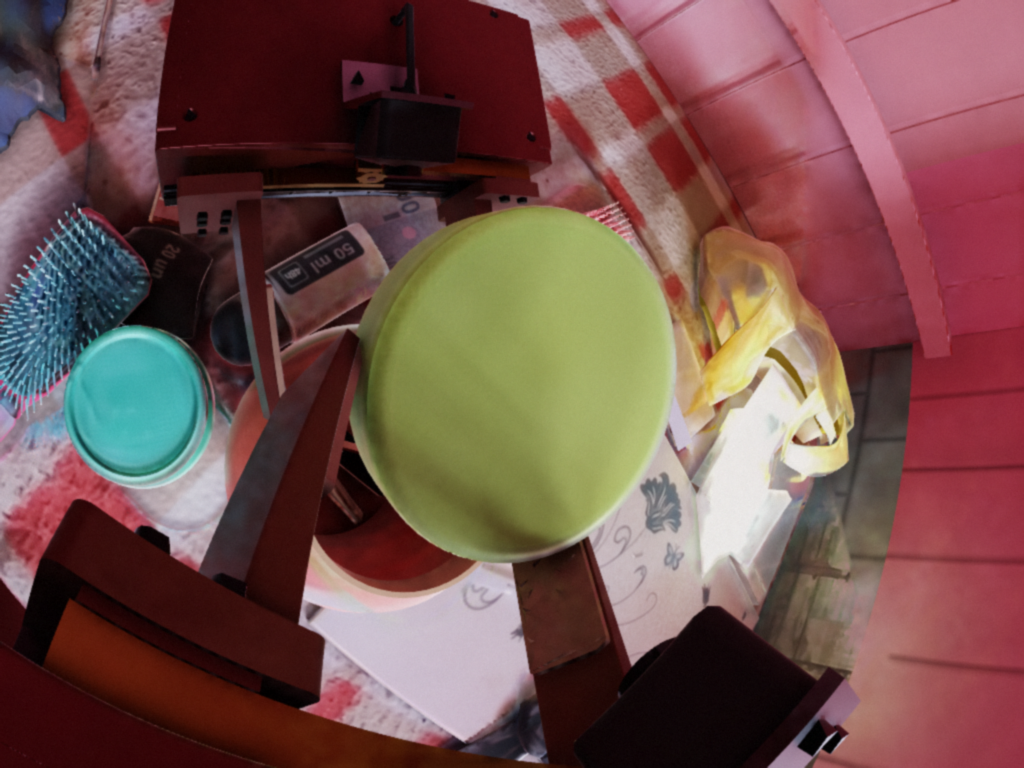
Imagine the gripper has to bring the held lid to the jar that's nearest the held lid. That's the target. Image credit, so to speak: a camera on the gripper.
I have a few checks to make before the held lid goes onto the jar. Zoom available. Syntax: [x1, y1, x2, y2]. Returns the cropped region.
[150, 60, 740, 650]
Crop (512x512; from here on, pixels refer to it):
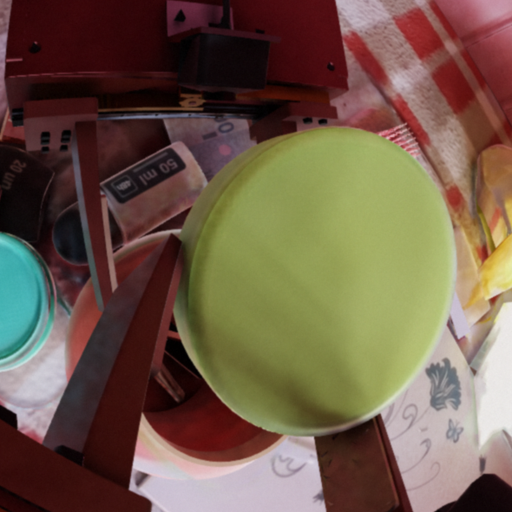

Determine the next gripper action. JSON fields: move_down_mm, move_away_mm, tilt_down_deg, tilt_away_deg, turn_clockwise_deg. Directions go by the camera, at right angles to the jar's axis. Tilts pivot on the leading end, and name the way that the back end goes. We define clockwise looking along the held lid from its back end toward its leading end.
{"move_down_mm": 28.3, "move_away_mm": -6.3, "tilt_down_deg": -16, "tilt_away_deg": 3, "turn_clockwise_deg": 0}

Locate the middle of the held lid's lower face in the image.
x=317, y=280

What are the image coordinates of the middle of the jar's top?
x=230, y=365

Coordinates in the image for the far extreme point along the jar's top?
x=317, y=363

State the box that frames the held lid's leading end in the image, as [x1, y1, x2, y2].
[172, 132, 424, 414]

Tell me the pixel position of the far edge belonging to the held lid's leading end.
x=421, y=291

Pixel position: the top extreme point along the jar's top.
x=233, y=260

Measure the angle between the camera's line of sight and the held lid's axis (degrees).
32°

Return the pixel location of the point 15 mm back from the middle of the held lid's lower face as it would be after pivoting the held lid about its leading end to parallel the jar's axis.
x=350, y=275

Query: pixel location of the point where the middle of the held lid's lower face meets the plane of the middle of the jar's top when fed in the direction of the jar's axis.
x=247, y=290

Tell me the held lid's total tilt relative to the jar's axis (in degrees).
16°
